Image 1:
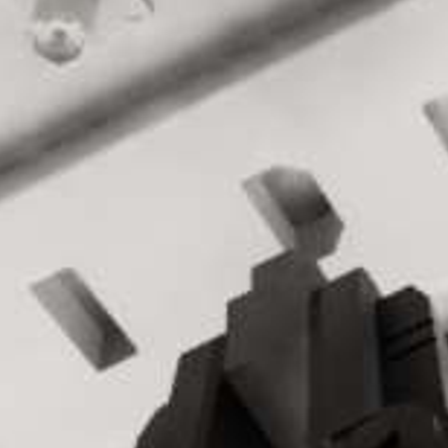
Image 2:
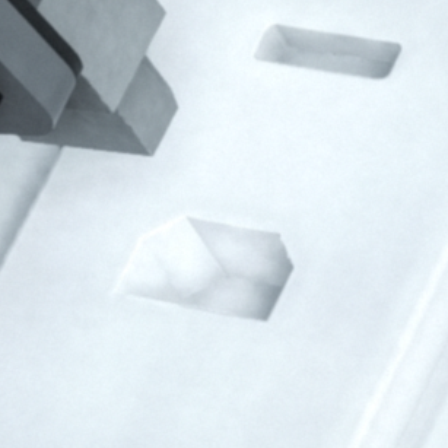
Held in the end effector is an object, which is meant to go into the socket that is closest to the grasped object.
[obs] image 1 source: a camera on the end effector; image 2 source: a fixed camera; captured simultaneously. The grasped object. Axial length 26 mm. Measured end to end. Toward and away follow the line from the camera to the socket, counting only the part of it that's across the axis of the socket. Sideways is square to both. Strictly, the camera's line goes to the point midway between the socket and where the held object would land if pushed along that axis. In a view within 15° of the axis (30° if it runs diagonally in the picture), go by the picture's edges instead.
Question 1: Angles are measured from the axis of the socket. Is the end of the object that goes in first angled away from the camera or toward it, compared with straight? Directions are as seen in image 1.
away
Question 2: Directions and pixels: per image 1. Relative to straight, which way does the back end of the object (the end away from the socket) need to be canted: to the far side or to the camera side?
Far side
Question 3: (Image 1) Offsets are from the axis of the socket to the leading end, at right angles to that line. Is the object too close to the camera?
Yes.
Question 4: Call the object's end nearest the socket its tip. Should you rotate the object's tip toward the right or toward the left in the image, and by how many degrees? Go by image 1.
Toward the left, 2°
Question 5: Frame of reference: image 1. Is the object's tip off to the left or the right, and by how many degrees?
The right, 2°
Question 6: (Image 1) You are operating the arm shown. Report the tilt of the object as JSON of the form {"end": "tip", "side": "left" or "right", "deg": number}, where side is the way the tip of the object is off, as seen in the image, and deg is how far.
{"end": "tip", "side": "right", "deg": 2}
